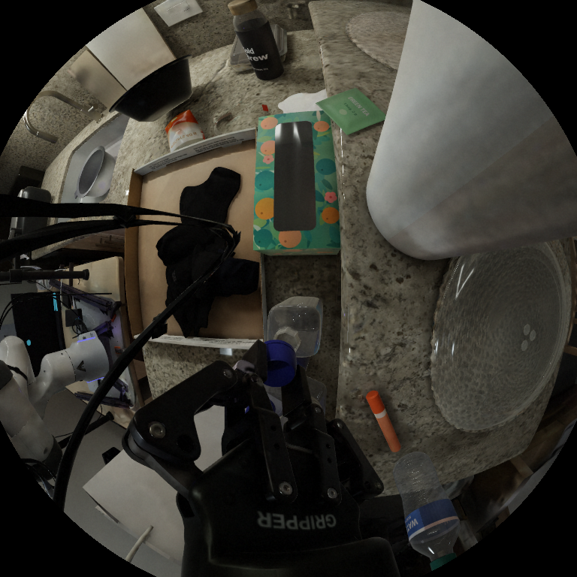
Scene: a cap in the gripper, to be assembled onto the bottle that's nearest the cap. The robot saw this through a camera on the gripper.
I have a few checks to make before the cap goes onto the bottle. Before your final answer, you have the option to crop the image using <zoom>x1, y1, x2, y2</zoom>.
<zoom>230, 310, 330, 410</zoom>
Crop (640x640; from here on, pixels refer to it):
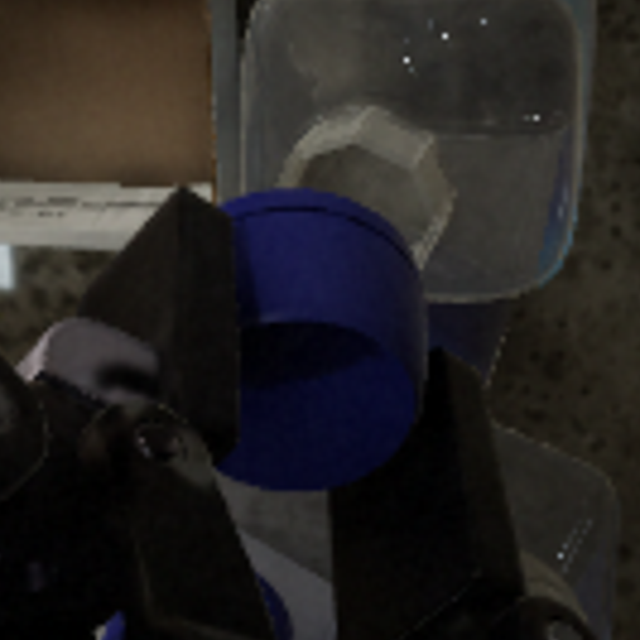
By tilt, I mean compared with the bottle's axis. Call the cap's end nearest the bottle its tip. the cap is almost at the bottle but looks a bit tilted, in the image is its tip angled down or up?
its tip is angled up.
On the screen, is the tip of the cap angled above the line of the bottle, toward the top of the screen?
Yes
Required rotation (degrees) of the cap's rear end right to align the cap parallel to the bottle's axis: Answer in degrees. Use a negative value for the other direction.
-15
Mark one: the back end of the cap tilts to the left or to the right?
right
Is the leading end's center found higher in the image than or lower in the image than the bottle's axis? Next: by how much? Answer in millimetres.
higher, 2.1 mm
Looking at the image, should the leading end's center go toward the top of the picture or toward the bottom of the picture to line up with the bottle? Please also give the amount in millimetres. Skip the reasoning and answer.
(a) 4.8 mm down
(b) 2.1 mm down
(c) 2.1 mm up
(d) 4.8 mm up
b
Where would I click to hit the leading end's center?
(289, 294)
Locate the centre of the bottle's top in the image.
(351, 220)
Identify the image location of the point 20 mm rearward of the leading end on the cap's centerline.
(297, 402)
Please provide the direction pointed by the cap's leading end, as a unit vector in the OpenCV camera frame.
[-0.09, -0.32, 0.94]
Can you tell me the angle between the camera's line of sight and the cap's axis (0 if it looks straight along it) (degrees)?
37 degrees
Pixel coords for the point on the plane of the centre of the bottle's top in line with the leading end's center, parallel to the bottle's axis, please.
(349, 206)
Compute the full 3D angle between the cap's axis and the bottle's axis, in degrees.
22 degrees
